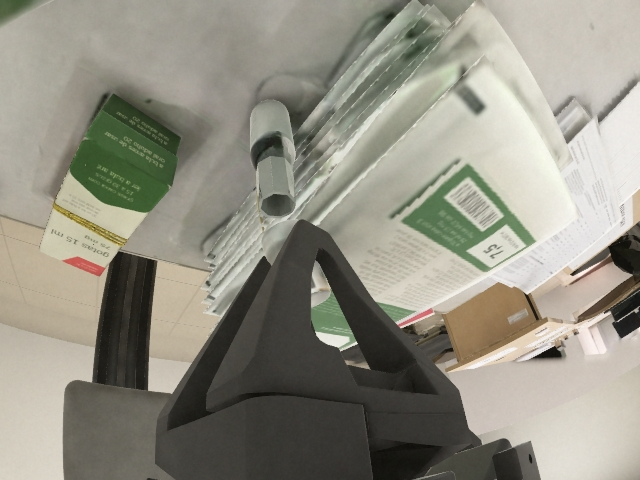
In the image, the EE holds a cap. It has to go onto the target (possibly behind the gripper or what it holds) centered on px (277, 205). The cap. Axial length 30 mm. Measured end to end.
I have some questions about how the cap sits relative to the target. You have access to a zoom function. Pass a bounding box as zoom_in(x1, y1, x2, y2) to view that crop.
zoom_in(220, 170, 320, 270)
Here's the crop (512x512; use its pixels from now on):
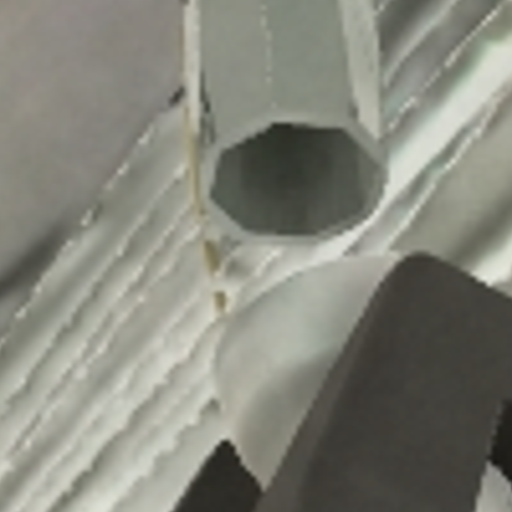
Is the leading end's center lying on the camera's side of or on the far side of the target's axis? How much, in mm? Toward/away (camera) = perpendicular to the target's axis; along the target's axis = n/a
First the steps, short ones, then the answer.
Leading end at (330, 331), target at (293, 182)
Gap along the axis ≈ 15.0 mm
Pushed straight on, it lands at (312, 191)
Its miss has a component of 10.9 px away from the camera
Scale that way ≈ 8.14 px/mm
Offset = 10.9 / 8.14 = 1.3 mm
Answer: 1.3 mm to the far side
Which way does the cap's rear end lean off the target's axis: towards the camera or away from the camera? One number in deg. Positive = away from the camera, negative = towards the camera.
9
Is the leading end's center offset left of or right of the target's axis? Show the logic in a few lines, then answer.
Leading end at (330, 331), target at (293, 182)
Gap along the axis ≈ 15.0 mm
Pushed straight on, it lands at (312, 191)
Its miss has a component of 18.3 px right
Scale that way ≈ 11.95 px/mm
Offset = 18.3 / 11.95 = 1.5 mm
Answer: Right
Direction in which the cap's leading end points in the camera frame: [-0.37, -0.83, 0.41]
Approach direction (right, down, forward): [-0.17, -0.79, 0.58]
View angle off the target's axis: 47°
